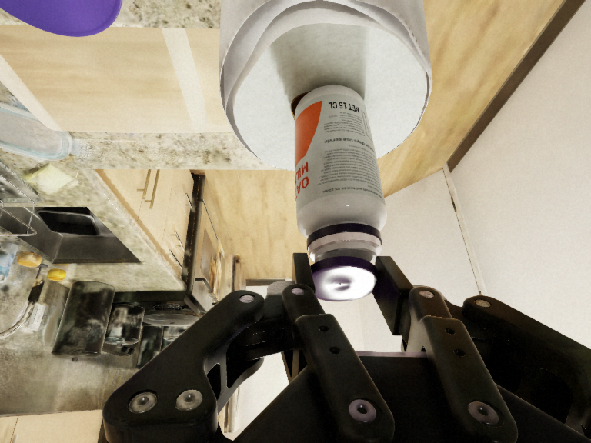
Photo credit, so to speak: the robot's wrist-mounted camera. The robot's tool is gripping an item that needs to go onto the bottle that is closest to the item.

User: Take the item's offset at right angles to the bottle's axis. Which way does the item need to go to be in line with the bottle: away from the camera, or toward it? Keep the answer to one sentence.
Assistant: It needs to go toward the camera.
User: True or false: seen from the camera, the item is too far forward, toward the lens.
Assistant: False
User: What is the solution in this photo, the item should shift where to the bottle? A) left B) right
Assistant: B
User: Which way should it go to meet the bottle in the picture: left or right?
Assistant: Right
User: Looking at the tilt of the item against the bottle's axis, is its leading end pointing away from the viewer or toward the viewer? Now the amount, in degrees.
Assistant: 12° away
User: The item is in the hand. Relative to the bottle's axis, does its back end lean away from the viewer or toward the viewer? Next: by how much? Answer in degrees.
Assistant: 12° toward
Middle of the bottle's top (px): (345, 260)
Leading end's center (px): (340, 276)
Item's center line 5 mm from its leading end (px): (341, 285)
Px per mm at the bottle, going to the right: 2.0
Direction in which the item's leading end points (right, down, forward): [0.00, -0.77, 0.64]
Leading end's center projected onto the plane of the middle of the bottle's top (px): (338, 262)
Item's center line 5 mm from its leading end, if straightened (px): (341, 286)
